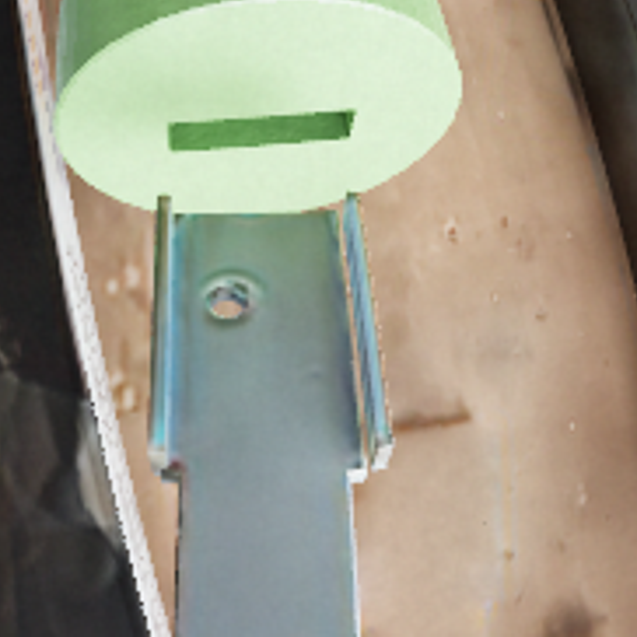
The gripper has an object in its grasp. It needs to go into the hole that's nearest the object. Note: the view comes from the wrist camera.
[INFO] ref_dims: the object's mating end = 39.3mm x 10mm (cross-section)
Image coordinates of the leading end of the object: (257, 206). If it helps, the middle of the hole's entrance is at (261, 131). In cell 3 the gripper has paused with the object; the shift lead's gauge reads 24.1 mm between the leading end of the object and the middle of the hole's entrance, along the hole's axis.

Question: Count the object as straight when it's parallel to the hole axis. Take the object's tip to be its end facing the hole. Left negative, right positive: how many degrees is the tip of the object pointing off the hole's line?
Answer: 3°
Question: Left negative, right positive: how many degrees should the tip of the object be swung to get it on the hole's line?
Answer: -3°
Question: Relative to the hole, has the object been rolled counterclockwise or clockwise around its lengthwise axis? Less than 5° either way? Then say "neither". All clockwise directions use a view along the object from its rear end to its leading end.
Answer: neither
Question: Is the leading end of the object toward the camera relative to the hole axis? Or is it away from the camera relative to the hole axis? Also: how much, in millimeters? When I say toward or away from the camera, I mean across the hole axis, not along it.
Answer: 11.8 mm toward
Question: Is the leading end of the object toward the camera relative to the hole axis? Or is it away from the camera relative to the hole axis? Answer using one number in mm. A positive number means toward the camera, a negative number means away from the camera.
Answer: 11.8
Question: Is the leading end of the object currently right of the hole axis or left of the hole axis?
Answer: Left
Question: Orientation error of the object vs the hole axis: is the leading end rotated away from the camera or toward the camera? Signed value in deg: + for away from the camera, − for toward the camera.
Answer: 14
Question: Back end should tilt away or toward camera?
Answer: away
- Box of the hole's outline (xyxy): [165, 108, 356, 152]
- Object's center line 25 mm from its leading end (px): (261, 312)
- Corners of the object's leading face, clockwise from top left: (156, 191), (357, 185), (353, 217), (160, 223)
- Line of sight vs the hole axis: 59°
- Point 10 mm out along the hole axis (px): (266, 170)
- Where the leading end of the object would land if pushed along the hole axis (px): (245, 105)
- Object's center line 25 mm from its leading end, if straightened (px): (271, 325)
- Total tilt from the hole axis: 14°
